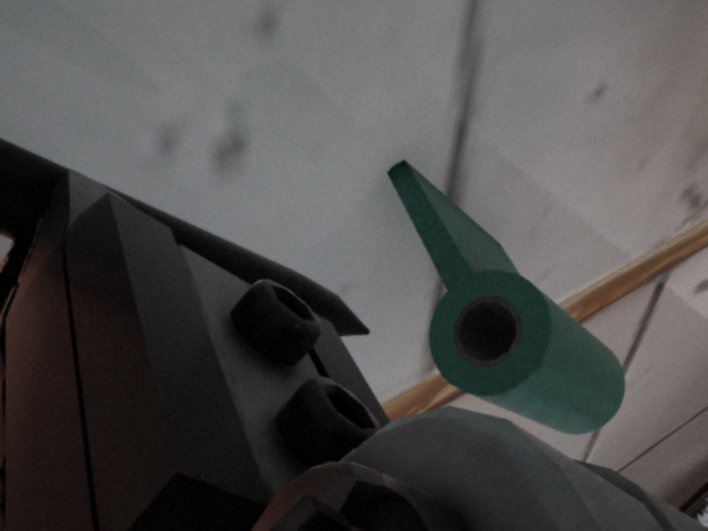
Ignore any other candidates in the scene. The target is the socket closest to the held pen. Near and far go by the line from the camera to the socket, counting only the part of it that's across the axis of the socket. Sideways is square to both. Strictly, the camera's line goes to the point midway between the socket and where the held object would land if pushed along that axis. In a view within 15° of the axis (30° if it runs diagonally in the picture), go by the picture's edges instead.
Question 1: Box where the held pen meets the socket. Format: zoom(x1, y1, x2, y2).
zoom(250, 210, 550, 510)
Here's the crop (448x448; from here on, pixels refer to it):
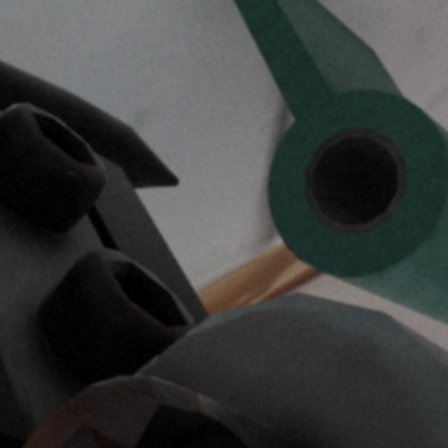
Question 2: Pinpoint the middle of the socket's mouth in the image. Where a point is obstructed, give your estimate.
(354, 180)
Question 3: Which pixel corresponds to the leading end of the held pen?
(175, 182)
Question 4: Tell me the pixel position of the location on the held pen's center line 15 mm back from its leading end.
(100, 152)
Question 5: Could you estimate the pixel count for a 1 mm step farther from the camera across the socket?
7.0
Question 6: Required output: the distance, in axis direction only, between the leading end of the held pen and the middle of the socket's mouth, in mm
29 mm
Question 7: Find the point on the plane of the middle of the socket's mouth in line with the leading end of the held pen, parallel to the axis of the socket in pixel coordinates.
(282, 231)
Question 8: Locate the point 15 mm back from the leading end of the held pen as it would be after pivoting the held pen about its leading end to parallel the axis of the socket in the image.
(105, 149)
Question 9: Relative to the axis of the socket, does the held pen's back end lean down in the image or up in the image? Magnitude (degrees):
Down, 2°
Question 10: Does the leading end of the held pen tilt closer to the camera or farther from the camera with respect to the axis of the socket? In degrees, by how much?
Closer, 1°
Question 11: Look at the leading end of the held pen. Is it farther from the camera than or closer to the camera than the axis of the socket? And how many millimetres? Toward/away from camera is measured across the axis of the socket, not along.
Farther, 6 mm
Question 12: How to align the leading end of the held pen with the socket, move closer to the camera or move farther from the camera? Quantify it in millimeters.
Closer, 6 mm
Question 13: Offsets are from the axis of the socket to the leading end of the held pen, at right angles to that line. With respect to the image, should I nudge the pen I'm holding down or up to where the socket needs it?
up
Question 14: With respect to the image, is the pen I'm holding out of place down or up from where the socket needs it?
down
